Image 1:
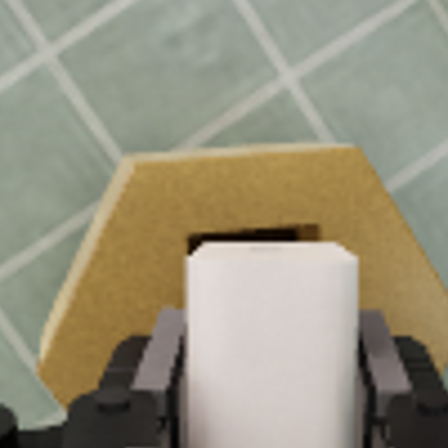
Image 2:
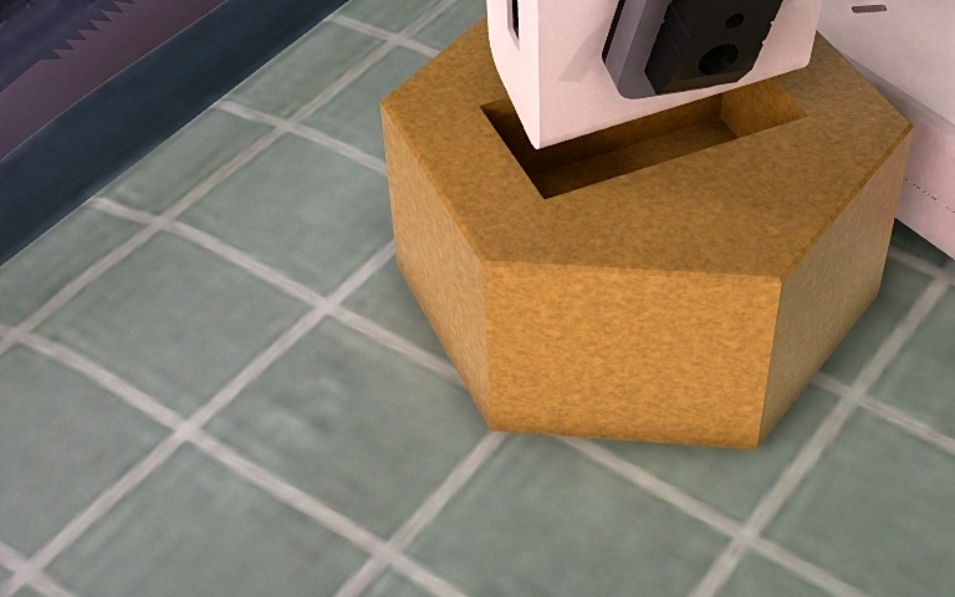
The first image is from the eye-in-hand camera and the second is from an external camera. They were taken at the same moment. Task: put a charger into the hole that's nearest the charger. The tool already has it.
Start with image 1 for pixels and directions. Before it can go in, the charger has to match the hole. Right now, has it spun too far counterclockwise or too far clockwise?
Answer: clockwise
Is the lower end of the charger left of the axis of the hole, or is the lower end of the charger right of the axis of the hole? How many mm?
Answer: 0 mm
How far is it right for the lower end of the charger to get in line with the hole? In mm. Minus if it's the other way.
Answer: 0
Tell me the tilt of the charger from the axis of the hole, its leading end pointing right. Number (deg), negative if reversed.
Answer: 12
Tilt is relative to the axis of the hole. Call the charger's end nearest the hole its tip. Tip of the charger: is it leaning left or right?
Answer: Right.
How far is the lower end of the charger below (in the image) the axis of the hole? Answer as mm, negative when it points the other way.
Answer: 0
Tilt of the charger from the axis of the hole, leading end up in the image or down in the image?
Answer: down
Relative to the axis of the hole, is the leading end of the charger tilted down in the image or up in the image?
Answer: down
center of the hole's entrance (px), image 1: (261, 350)
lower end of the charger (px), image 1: (271, 363)
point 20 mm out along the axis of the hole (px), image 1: (282, 376)
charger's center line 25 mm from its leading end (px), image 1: (271, 390)
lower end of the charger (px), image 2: (645, 66)
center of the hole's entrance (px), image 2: (642, 110)
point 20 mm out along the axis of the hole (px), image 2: (647, 18)
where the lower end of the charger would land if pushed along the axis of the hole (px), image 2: (643, 110)
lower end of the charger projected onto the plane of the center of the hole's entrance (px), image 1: (261, 351)
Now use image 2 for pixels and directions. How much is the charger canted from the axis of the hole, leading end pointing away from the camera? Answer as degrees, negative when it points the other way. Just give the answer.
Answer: 13
